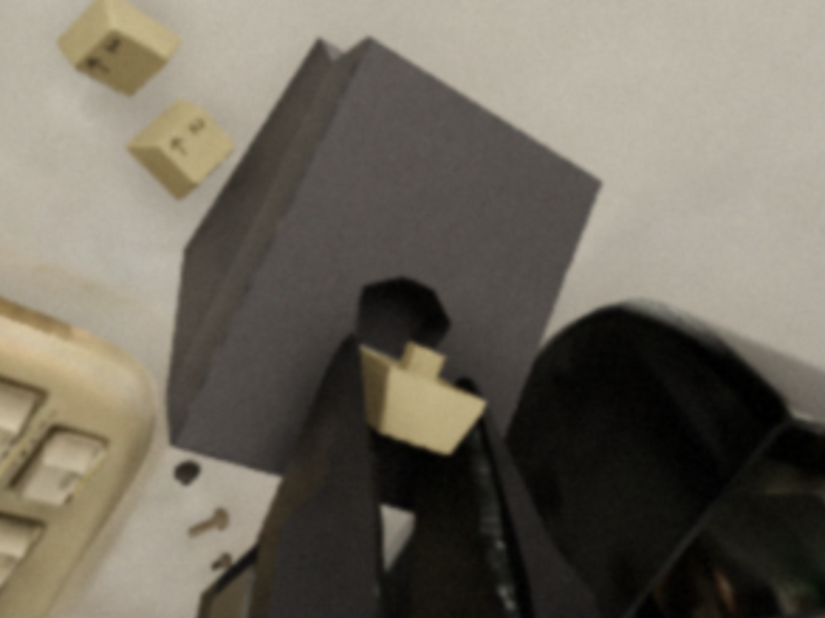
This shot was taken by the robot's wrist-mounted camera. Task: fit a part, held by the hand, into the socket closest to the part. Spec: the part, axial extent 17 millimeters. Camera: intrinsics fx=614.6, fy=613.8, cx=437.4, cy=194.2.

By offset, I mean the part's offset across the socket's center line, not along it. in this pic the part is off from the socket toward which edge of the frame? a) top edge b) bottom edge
b

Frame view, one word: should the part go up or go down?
up

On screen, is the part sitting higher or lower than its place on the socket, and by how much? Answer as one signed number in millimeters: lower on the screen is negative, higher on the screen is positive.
-8.2 mm

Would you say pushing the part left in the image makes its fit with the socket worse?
Yes

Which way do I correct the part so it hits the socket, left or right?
right

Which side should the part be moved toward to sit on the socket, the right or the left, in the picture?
right
